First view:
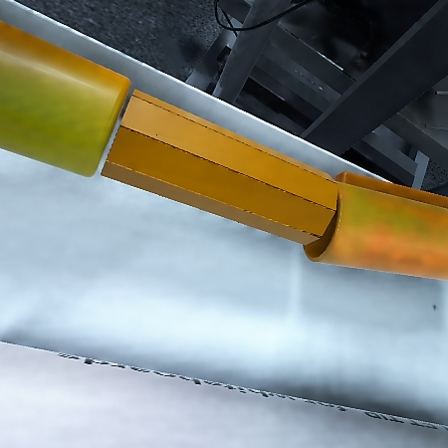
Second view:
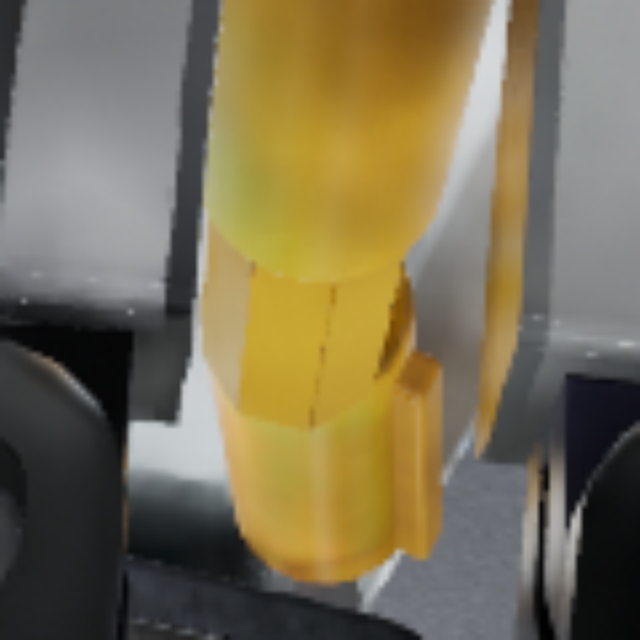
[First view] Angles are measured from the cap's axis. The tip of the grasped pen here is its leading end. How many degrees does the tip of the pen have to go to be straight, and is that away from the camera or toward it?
3°, toward the camera

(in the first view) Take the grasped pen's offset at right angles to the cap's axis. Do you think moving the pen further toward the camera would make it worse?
Yes

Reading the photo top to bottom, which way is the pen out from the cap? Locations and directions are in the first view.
Toward the top

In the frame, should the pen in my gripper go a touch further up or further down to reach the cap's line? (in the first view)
down

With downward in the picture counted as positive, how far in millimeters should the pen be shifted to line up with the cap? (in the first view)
+1.9 mm

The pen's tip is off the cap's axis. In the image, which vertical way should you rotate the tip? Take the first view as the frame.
Up

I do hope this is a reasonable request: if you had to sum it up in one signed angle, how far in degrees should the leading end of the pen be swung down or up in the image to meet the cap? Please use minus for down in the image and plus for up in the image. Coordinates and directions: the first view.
+8°

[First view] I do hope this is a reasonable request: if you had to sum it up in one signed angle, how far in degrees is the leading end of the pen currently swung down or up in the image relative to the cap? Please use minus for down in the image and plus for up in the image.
-8°
